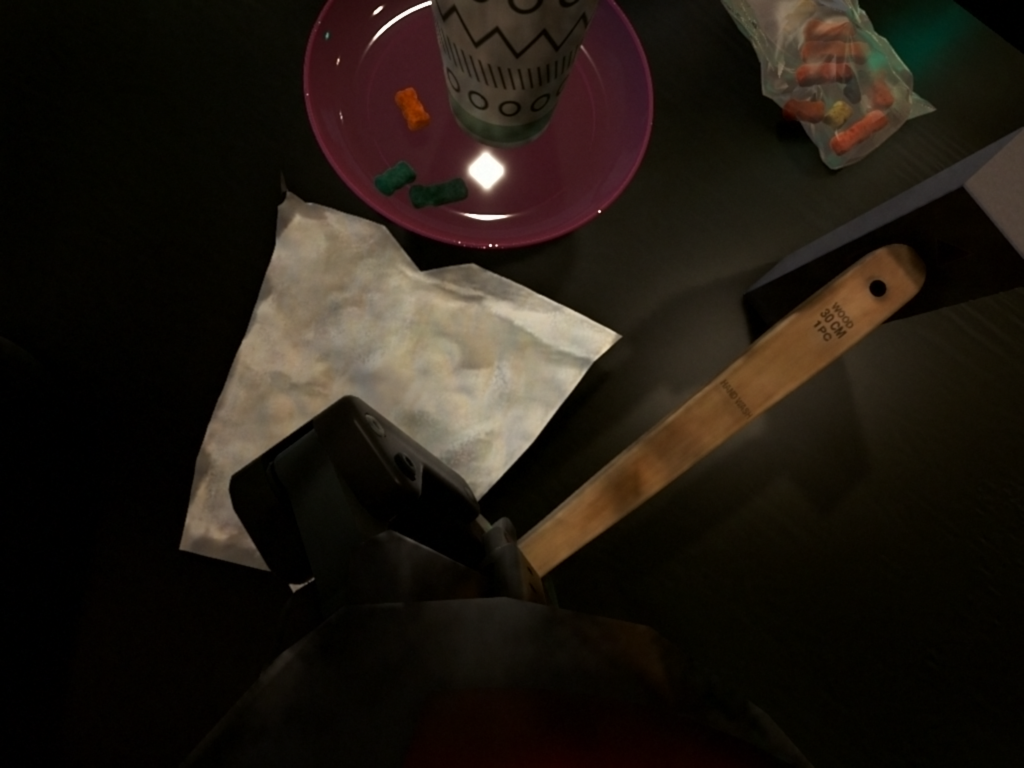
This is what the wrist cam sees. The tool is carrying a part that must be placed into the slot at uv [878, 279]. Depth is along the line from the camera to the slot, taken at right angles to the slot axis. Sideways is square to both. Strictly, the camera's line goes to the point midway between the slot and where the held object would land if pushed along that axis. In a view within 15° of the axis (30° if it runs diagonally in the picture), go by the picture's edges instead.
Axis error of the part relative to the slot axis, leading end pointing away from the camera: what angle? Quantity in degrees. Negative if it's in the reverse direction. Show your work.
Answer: If it were straight, the part would be seen about 41° from end-on
It's seen about 45° from end-on
Its back end leans 45 - 41 = 4° further from the camera, so its leading end points nearer to the camera
=> -4
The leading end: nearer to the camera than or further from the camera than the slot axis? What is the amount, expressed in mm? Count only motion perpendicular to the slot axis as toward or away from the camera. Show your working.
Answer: Leading end at [911, 257], slot at [878, 279]
Gap along the axis ≈ 3.5 mm
Pushed straight in, it lands at [917, 252]
Its miss has a component of 44.6 px nearer to the camera
Scale that way ≈ 2.3 px/mm
Offset = 44.6 / 2.3 = 19.4 mm
=> 19.4 mm nearer
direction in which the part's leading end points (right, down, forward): [0.80, -0.60, 0.09]
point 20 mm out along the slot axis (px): [848, 307]
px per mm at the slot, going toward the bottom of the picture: 2.6
